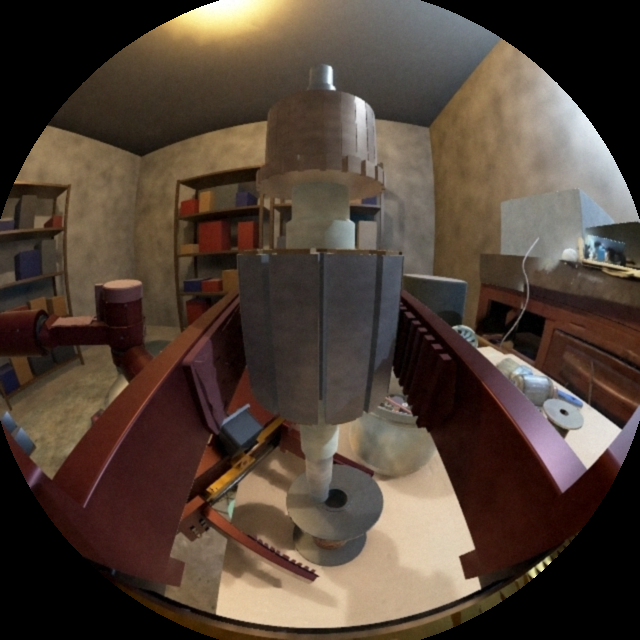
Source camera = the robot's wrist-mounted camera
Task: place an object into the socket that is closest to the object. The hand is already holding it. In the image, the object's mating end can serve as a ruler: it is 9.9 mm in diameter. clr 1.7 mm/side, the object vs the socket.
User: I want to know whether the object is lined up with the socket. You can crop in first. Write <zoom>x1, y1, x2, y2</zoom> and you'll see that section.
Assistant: <zoom>260, 430, 370, 540</zoom>
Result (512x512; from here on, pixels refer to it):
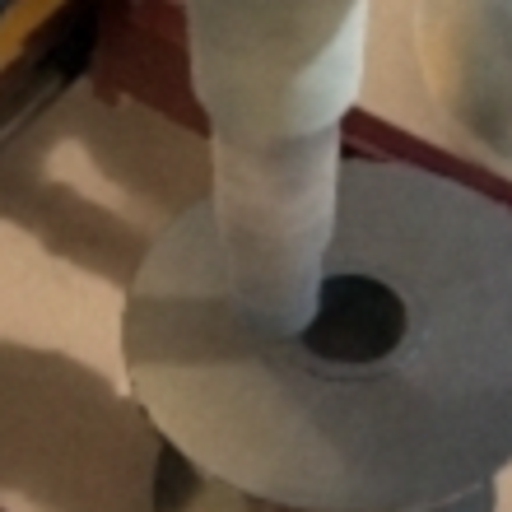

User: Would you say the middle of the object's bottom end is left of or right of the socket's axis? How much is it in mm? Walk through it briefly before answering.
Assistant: Bottom at (274, 305), socket at (350, 317)
Gap along the axis ≈ 5.6 mm
Pushed straight in, it lands at (274, 327)
Its miss has a component of 75.7 px left
Scale that way ≈ 8.32 px/mm
Offset = 75.7 / 8.32 = 9.1 mm
Final answer: 9.1 mm left

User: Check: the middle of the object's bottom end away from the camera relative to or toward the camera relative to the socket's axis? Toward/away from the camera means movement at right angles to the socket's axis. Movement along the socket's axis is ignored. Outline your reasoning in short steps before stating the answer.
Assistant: Bottom at (274, 305), socket at (350, 317)
Gap along the axis ≈ 5.6 mm
Pushed straight in, it lands at (274, 327)
Its miss has a component of 14.6 px toward the camera
Scale that way ≈ 6.5 px/mm
Offset = 14.6 / 6.5 = 2.2 mm
Final answer: Toward

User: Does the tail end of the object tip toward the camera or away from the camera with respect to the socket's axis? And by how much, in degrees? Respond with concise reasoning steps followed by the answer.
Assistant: Bottom at (274, 305)
50 mm back along its center line: (276, 38)
If it were straight, that would be at (283, 20)
The difference has a component of 18.4 px toward the camera
At about 7.7 px/mm, that's 18.4 / 7.7 = 2.4 mm
Its tail end leans asin(2.4 / 50) = 3° that way, so its bottom points away from the camera
Final answer: 3° toward
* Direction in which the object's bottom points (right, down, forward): [-0.01, 0.95, 0.31]
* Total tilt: 3°
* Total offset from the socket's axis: 9.4 mm
